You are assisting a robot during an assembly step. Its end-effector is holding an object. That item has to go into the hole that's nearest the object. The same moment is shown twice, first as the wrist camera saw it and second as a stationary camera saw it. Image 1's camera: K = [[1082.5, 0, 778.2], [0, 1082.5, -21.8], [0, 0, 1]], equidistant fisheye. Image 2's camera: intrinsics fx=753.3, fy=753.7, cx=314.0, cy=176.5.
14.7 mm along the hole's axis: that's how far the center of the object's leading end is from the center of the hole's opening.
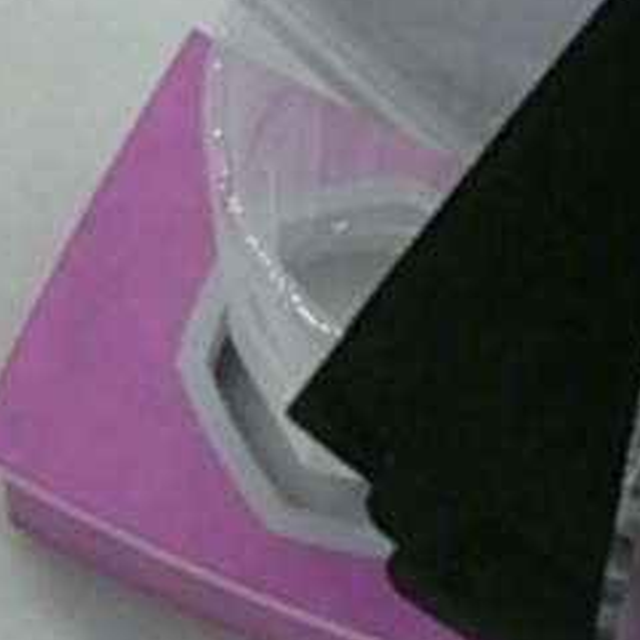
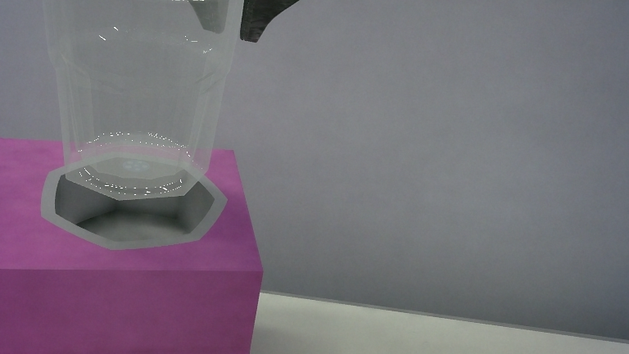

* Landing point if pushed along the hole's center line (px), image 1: (385, 357)
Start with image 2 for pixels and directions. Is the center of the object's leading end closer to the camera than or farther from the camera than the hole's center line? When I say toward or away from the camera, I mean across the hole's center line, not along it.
Farther
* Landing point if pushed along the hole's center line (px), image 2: (134, 195)
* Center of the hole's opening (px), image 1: (384, 362)
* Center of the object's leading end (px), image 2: (136, 168)
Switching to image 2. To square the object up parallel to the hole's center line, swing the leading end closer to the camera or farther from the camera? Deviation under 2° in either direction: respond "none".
Farther
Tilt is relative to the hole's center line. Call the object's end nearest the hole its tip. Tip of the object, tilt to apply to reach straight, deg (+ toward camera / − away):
-4°
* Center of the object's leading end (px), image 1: (397, 340)
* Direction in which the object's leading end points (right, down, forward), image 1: [-0.47, 0.59, 0.65]
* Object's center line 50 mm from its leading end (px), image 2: (141, 66)
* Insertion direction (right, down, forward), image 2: [-0.17, 0.86, 0.48]
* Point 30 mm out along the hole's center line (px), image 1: (409, 324)
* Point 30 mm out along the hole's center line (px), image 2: (138, 140)
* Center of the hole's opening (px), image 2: (134, 196)
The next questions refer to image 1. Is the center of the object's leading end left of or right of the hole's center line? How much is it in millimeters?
0.0 mm
